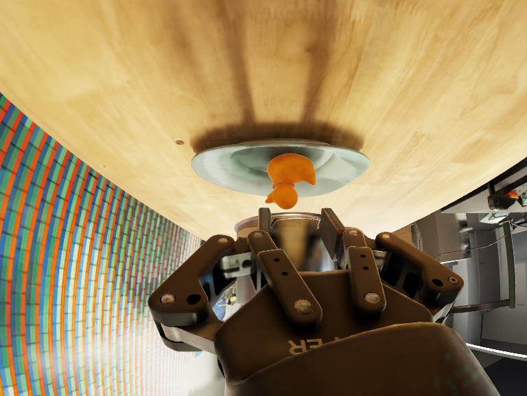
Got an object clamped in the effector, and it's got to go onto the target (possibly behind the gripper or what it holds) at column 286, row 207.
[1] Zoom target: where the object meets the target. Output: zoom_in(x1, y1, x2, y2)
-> zoom_in(230, 160, 380, 310)
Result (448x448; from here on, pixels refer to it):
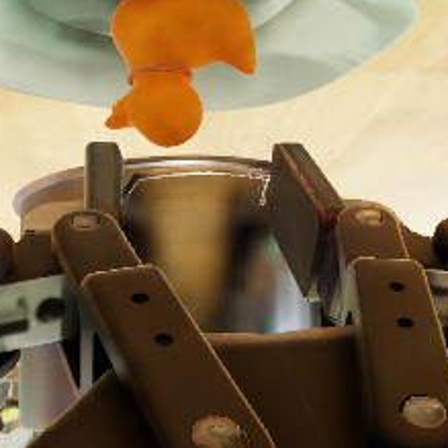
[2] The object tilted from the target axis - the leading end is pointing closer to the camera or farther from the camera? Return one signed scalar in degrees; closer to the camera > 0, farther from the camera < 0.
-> -3
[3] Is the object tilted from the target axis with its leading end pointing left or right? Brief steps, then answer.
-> Leading end at (167, 203)
20 mm back along its center line: (169, 266)
If it were straight, that would be at (167, 267)
The difference has a component of 2.5 px right
At about 3.28 px/mm, that's 2.5 / 3.28 = 0.8 mm
Its back end leans asin(0.8 / 20) = 2° that way, so its leading end points left
So: Left
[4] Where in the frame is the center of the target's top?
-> (167, 142)
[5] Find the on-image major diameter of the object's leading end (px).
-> 308
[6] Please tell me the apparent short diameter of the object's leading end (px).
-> 84
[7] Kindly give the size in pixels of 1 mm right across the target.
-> 3.1
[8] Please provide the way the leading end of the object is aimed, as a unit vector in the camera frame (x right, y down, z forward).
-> [-0.01, -0.92, 0.38]
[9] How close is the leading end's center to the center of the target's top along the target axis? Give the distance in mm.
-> 19.9 mm
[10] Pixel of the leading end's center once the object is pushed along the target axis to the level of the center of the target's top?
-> (166, 142)
